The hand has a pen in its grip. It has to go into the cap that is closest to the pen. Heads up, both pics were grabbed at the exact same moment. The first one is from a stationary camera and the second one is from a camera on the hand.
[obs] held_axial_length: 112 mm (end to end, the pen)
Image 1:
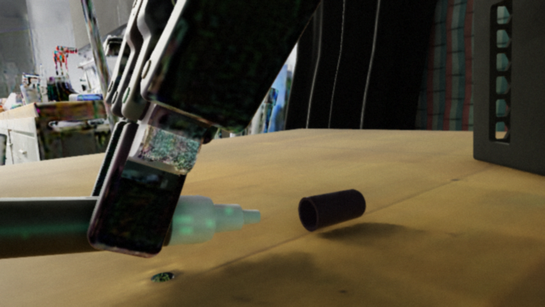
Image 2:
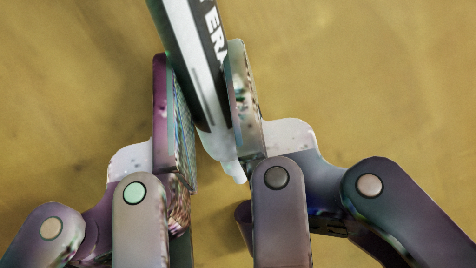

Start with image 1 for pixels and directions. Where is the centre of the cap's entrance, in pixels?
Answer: (308, 214)

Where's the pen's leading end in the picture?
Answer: (257, 216)

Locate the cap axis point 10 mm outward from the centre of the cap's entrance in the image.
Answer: (288, 219)

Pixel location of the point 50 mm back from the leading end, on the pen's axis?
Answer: (121, 222)

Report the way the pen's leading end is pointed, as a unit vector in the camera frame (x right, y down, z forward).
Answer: [0.87, 0.04, 0.49]

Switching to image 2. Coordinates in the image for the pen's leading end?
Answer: (240, 178)

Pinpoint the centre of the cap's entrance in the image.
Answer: (250, 211)

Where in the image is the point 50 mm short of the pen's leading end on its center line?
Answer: (207, 78)

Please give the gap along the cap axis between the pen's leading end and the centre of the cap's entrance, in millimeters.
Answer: 23 mm

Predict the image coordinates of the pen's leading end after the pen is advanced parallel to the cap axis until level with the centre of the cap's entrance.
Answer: (253, 217)

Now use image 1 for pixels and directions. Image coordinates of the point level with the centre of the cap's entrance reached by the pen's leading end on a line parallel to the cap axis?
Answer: (306, 205)

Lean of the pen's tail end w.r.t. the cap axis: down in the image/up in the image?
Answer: up
